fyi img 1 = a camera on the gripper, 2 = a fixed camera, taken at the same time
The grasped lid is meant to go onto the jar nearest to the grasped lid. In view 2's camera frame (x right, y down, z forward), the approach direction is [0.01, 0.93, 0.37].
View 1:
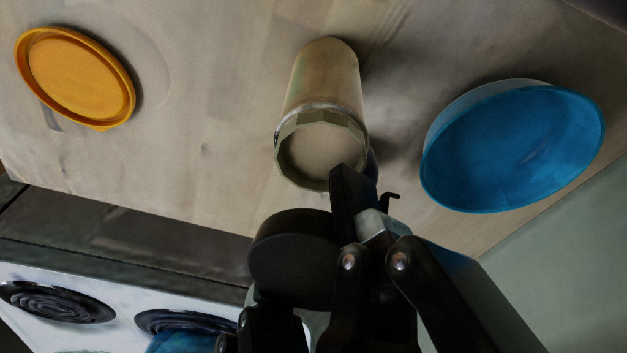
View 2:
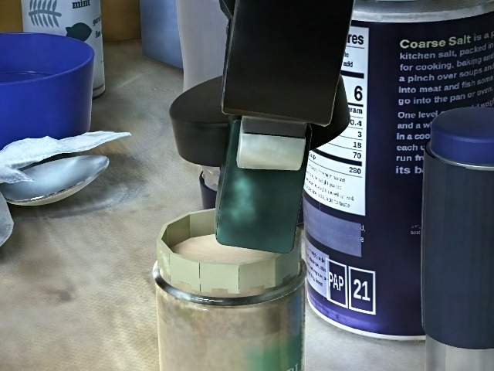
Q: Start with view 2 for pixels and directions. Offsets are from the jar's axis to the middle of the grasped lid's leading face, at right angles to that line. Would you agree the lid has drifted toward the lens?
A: Yes
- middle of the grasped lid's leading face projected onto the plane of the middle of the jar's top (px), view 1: (317, 187)
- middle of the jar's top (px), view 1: (320, 160)
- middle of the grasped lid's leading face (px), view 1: (313, 251)
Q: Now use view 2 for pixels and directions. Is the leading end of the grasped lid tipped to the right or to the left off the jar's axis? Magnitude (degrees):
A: 10° right
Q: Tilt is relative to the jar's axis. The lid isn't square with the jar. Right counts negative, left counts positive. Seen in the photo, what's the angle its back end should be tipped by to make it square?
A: -10°
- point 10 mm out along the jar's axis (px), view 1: (319, 175)
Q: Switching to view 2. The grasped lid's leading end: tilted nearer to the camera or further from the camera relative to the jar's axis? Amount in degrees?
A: 0°
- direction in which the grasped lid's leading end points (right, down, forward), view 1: [0.20, -0.60, 0.78]
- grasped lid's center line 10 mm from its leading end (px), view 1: (308, 270)
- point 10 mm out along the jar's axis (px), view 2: (228, 204)
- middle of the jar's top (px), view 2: (229, 234)
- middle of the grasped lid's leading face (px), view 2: (264, 134)
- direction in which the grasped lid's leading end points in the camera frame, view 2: [0.19, 0.91, 0.37]
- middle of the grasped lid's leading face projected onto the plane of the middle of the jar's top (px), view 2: (265, 254)
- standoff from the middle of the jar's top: 37.5 mm
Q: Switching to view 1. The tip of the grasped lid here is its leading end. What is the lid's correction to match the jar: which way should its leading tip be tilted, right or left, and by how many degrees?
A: Left, 8 degrees
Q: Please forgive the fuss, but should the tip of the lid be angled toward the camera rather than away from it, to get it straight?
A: Yes
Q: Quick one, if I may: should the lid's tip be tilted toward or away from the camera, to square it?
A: Toward
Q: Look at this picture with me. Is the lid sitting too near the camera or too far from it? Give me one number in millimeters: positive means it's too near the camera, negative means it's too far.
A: -18.2 mm
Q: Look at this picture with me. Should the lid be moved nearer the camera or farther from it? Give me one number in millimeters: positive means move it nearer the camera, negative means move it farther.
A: +18.2 mm
